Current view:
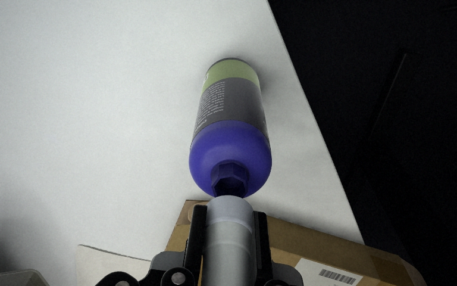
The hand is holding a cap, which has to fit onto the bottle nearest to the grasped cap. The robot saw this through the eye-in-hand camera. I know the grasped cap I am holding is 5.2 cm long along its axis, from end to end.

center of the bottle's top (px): (229, 189)
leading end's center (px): (228, 212)
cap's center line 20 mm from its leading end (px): (227, 246)
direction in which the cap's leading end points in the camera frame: [0.04, -0.59, 0.80]
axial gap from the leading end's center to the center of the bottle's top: 15 mm
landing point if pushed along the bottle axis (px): (229, 193)
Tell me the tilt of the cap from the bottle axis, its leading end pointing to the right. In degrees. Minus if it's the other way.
2
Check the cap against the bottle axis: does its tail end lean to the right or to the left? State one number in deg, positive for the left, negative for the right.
2
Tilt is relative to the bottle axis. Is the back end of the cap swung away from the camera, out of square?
Yes
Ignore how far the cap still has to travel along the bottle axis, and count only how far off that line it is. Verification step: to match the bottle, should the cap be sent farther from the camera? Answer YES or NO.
NO
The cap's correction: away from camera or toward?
Toward the camera.
